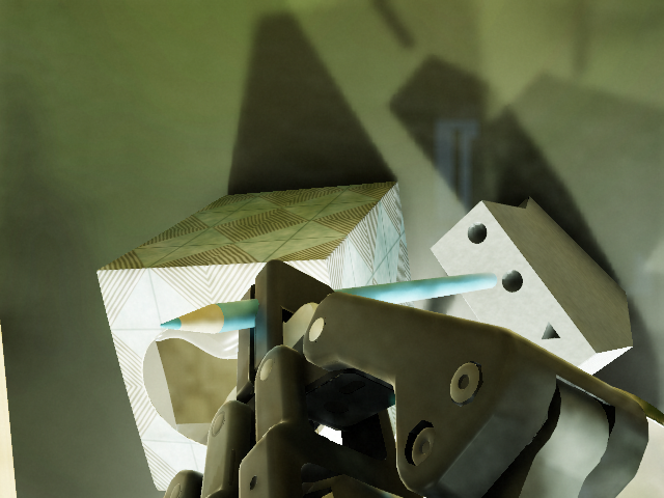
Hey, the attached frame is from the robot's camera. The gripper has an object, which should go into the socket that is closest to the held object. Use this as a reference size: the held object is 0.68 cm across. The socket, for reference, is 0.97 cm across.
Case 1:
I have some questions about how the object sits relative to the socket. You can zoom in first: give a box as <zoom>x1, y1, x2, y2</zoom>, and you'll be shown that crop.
<zoom>460, 220, 570, 330</zoom>
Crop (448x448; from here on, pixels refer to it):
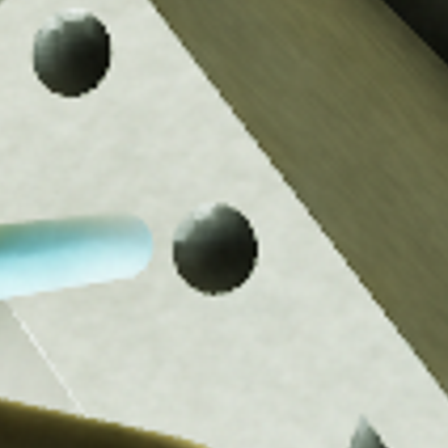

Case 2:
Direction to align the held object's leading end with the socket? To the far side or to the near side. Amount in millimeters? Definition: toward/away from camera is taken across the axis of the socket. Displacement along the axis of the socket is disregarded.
near side, 2.2 mm

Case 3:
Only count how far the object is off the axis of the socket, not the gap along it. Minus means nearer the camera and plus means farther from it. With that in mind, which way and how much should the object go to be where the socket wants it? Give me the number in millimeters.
-2.2 mm

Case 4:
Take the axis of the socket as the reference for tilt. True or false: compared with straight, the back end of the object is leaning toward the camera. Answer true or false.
true

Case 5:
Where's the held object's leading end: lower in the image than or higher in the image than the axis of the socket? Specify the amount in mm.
higher, 0.4 mm
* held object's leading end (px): [125, 243]
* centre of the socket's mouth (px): [214, 249]
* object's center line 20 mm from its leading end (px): [40, 255]
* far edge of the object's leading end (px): [93, 243]
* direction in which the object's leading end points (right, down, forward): [0.58, -0.02, 0.81]
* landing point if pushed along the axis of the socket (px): [195, 244]
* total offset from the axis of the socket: 2.2 mm
